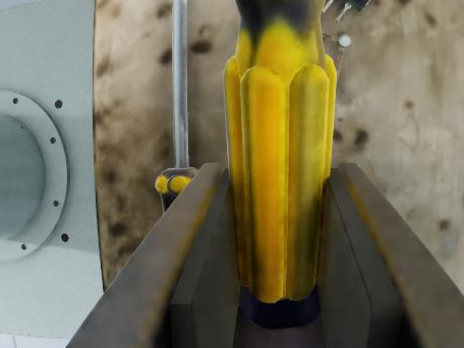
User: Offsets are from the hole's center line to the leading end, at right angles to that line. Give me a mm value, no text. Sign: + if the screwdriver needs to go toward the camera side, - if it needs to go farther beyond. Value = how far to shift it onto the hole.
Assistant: 2
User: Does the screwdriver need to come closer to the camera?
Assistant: Yes.
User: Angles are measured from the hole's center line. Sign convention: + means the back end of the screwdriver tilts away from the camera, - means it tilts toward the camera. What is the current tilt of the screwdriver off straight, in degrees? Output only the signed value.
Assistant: -5
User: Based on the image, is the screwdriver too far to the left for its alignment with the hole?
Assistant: Yes
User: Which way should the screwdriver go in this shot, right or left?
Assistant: It should go right.
